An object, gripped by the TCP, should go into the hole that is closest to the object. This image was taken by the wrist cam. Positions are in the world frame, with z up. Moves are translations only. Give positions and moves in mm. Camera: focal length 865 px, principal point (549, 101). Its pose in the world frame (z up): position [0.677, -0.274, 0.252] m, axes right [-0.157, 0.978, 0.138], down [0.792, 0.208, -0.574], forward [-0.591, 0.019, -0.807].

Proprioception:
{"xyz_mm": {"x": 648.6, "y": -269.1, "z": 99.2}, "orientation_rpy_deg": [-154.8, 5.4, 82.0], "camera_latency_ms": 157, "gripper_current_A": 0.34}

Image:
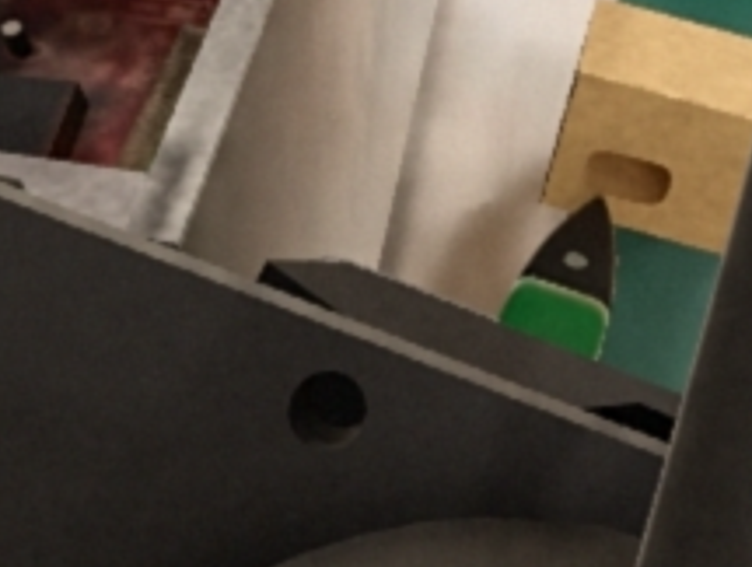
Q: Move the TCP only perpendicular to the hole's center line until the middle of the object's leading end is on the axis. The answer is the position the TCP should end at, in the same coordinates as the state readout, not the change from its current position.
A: {"x": 647.6, "y": -263.9, "z": 102.7}
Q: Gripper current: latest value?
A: 0.34 A
